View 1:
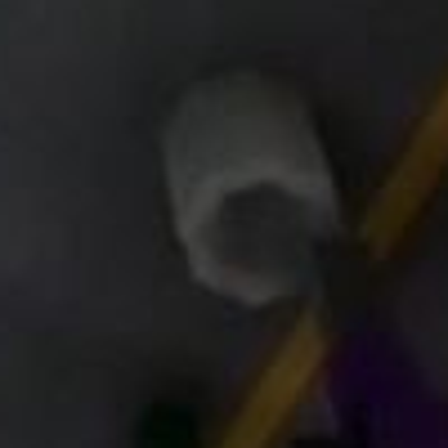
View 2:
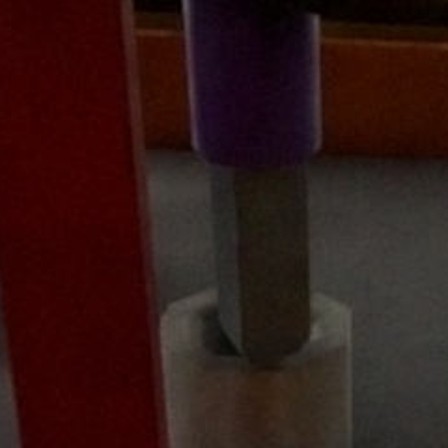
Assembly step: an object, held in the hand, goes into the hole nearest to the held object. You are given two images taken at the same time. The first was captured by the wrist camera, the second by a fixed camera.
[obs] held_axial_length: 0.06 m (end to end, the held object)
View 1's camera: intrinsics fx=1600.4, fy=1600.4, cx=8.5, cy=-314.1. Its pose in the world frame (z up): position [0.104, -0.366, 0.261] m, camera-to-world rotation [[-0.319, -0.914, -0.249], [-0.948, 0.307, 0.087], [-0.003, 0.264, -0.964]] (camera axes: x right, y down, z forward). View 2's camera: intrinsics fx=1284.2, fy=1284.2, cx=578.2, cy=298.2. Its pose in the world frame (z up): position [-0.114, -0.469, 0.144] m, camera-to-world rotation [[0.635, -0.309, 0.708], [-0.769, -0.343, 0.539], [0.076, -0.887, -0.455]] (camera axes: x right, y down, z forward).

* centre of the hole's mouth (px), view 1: (263,232)
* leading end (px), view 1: (333,252)
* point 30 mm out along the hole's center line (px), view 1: (300,381)
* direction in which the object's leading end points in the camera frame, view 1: [0.01, -0.26, 0.96]
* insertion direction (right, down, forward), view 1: [0.00, -0.26, 0.96]
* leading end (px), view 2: (265,349)
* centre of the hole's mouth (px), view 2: (255,323)
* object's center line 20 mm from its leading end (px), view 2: (259,185)
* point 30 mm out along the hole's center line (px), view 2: (244,81)
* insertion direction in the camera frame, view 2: [-0.08, 0.89, 0.46]
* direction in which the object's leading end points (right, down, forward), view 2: [-0.07, 0.89, 0.45]
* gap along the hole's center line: 1.8 mm
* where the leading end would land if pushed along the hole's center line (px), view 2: (266,363)
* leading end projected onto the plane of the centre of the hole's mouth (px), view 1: (331,245)

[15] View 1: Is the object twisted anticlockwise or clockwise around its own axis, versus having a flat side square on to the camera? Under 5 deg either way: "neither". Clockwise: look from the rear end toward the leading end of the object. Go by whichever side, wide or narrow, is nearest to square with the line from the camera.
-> clockwise

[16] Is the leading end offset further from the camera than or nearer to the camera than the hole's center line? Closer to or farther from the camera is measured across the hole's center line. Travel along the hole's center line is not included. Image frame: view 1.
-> further

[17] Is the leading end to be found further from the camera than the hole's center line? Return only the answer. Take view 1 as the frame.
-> yes

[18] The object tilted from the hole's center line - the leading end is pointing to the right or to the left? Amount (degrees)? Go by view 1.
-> 0 deg

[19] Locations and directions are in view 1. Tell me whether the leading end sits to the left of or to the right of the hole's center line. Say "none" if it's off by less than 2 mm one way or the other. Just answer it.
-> right

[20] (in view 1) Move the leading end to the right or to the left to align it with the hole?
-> left
